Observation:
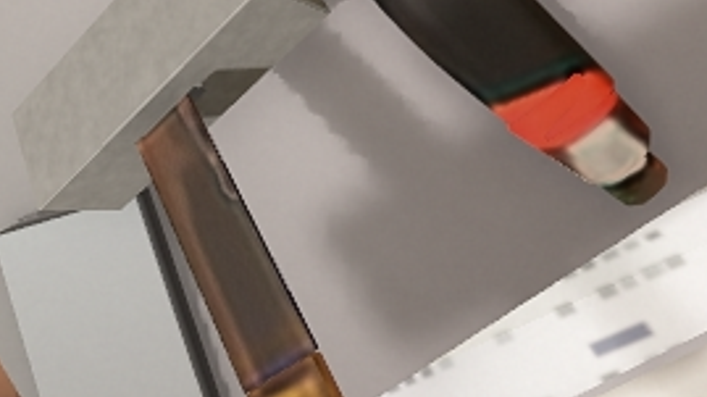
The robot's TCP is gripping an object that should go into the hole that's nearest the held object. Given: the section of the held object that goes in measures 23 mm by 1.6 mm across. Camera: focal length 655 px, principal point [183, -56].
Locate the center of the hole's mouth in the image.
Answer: [170, 117]
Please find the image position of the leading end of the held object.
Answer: [162, 119]
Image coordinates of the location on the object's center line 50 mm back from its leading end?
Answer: [252, 311]
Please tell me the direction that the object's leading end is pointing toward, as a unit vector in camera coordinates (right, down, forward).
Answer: [-0.42, -0.71, 0.57]
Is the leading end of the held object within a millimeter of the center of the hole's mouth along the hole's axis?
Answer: No
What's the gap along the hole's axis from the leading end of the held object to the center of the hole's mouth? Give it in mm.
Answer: 6.9 mm
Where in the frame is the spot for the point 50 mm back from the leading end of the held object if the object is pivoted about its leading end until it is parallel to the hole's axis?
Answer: [248, 309]
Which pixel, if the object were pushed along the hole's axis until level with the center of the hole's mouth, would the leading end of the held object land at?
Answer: [152, 98]
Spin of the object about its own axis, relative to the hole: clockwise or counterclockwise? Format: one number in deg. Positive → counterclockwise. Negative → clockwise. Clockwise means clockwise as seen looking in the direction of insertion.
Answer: 5
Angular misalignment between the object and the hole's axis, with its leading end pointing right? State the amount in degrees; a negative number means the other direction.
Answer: -1
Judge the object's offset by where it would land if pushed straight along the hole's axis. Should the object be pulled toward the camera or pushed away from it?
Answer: pushed
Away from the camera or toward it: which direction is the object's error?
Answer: Toward the camera.
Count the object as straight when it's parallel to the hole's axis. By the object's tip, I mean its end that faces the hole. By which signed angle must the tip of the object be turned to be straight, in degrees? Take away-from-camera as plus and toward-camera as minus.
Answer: +6°
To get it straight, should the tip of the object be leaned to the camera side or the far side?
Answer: Lean it 6° to the far side.
